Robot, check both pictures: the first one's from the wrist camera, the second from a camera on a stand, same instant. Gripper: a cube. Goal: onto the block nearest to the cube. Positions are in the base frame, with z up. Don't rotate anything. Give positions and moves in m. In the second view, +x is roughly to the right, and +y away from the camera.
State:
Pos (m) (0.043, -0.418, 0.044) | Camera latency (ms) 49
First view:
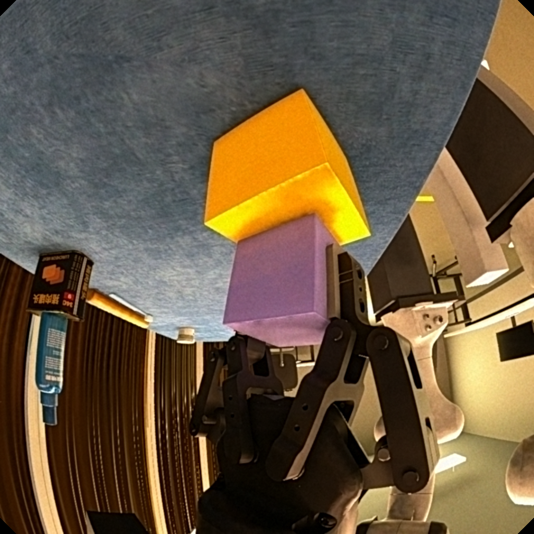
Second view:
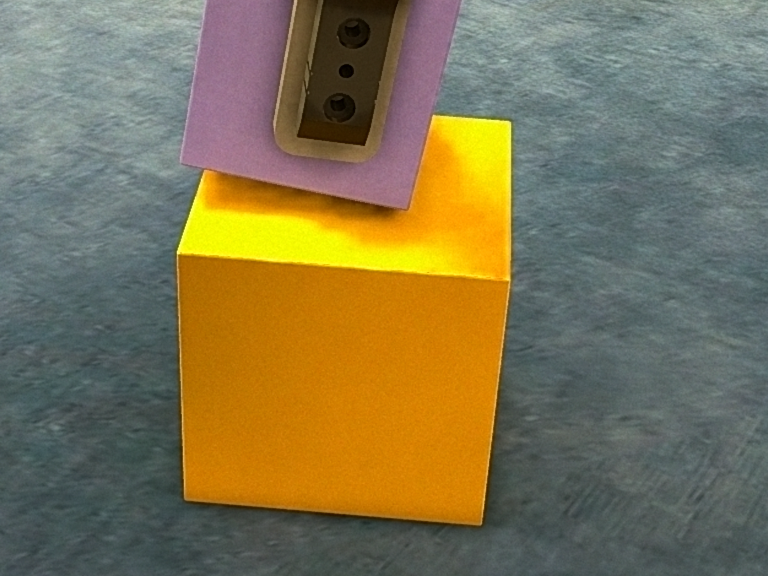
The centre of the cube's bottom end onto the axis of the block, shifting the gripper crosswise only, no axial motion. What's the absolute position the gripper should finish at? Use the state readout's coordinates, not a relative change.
(0.055, -0.427, 0.044)
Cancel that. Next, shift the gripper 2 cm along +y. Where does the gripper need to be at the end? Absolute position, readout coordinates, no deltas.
(0.043, -0.398, 0.044)
